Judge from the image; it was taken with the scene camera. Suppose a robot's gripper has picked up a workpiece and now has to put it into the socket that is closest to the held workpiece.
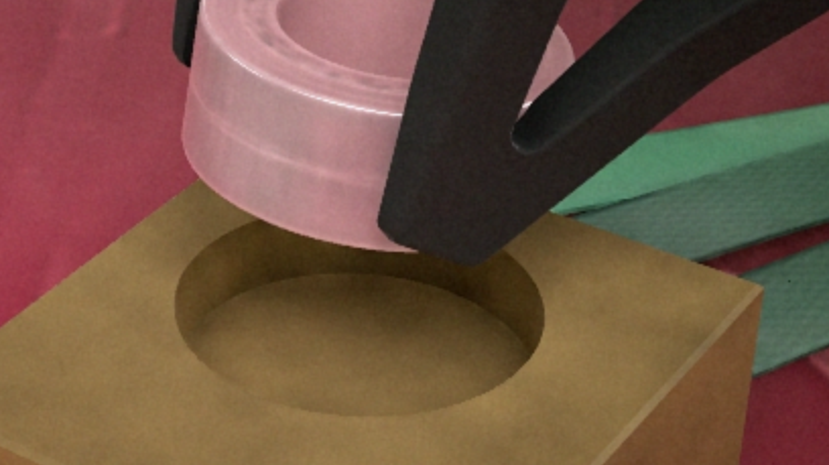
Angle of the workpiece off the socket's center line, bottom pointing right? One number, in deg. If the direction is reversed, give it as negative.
-6.7
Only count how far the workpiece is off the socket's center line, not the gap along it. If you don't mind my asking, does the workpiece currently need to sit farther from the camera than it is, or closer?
closer
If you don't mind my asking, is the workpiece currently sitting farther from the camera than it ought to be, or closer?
farther
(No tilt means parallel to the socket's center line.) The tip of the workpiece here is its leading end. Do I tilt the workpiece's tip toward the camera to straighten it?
No.
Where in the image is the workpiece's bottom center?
(364, 159)
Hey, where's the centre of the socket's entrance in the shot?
(358, 304)
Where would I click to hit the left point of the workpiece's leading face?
(181, 131)
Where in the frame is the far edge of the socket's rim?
(363, 205)
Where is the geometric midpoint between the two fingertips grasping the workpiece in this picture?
(315, 158)
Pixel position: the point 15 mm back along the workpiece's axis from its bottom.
(385, 39)
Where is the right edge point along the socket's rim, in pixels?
(544, 313)
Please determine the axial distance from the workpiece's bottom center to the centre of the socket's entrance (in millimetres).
17 mm
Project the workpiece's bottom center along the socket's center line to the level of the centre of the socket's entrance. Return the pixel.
(358, 286)
